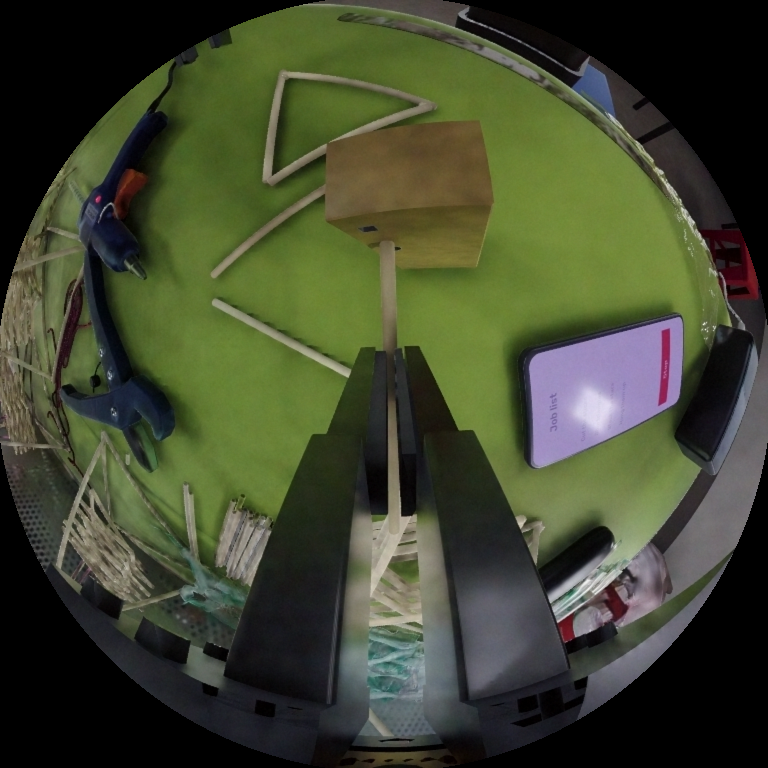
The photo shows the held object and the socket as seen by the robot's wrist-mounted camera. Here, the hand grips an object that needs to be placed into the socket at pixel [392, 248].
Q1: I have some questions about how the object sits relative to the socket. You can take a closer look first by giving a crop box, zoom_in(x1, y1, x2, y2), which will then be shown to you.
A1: zoom_in(290, 200, 450, 360)
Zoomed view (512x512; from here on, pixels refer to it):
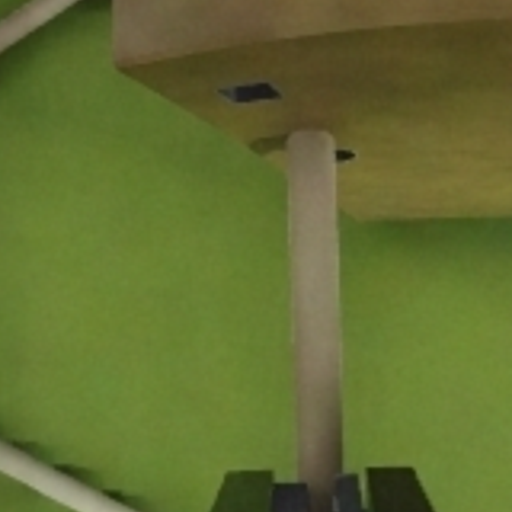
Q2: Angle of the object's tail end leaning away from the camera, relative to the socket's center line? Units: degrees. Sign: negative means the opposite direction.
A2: -1
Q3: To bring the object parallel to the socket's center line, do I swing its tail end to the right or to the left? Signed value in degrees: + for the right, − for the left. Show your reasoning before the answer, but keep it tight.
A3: Leading end at [309, 133]
30 mm back along its center line: [320, 464]
If it were straight, that would be at [321, 464]
The difference has a component of 1.2 px to the left
At about 11.23 px/mm, that's 1.2 / 11.23 = 0.1 mm
Its tail end leans asin(0.1 / 30) = 0° that way
So: 0
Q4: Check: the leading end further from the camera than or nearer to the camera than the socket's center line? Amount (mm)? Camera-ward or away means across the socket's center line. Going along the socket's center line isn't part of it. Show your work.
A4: Leading end at [309, 133], socket at [327, 156]
Gap along the axis ≈ 0.2 mm
Pushed straight in, it lands at [309, 131]
Its miss has a component of 24.9 px nearer to the camera
Scale that way ≈ 2.61 px/mm
Offset = 24.9 / 2.61 = 9.5 mm
So: Nearer, 9.5 mm
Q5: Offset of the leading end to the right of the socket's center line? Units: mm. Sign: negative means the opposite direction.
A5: -1.6
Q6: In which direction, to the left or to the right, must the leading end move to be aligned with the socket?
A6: Right
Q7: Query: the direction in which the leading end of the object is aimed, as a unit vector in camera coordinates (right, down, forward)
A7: [-0.03, -0.97, -0.23]
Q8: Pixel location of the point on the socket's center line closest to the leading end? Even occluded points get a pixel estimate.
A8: [327, 158]
